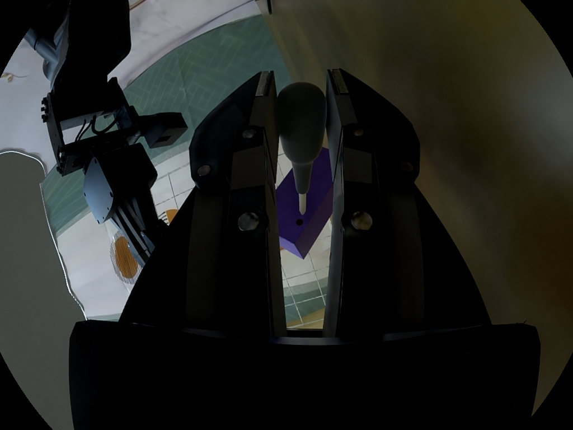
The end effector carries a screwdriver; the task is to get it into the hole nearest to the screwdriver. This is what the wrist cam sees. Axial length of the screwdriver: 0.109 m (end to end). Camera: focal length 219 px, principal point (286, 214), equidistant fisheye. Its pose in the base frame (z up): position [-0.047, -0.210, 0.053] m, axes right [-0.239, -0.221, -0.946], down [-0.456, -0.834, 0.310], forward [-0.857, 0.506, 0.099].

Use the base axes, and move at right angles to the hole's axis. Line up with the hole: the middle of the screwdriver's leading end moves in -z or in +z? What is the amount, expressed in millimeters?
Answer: +z, 4.4 mm
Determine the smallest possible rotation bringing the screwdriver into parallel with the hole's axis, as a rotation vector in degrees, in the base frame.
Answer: [0, -9, 4]
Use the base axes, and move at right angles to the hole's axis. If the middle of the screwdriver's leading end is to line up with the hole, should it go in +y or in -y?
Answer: -y
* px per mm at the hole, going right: 1.3
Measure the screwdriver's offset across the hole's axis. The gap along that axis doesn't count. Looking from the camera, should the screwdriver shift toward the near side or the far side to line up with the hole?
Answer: Near side
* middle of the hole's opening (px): (299, 222)
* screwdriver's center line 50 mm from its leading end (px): (302, 175)
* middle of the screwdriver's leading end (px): (302, 213)
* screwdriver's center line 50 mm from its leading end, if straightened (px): (287, 174)
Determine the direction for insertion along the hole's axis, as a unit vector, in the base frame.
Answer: [-1.00, 0.00, 0.00]
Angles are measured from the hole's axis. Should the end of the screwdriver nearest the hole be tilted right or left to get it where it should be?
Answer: right
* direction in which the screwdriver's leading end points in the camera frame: [0.07, 0.44, 0.90]
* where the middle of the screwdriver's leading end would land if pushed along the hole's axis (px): (303, 214)
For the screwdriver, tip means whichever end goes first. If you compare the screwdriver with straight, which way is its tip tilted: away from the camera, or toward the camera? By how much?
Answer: Away from the camera, 5 degrees
